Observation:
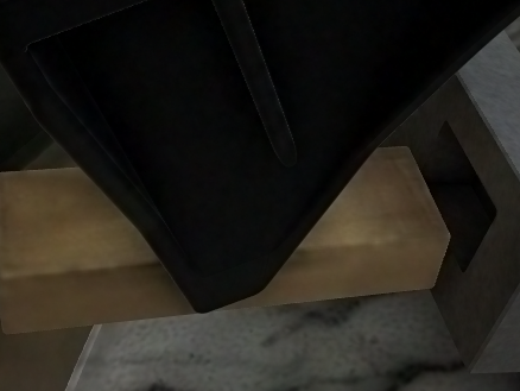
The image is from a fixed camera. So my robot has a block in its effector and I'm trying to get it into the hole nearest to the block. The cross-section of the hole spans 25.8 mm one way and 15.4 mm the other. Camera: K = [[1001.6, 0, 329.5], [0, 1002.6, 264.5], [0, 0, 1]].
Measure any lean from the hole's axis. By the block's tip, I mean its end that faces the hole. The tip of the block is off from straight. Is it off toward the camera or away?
toward

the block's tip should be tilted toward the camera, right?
no

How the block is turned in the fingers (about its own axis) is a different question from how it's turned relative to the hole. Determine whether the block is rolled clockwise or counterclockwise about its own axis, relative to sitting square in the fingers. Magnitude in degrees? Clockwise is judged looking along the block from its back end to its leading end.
1 deg clockwise

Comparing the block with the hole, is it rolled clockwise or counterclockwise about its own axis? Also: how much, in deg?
1 deg clockwise

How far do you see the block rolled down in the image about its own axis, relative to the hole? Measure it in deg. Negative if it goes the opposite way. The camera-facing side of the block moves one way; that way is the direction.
+1

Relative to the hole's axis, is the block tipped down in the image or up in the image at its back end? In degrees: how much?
7 deg down

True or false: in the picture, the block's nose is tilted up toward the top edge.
True

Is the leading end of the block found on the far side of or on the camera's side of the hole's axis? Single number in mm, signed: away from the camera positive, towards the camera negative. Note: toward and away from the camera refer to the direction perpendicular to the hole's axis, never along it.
+4.2
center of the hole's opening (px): (454, 195)
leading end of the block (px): (421, 215)
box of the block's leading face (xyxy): [394, 143, 453, 289]
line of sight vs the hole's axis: 59 deg
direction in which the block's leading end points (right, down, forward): [0.95, -0.09, 0.29]
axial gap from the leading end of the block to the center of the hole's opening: 4.2 mm
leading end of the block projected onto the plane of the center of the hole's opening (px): (441, 216)
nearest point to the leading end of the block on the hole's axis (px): (434, 194)
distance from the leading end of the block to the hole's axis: 5.9 mm
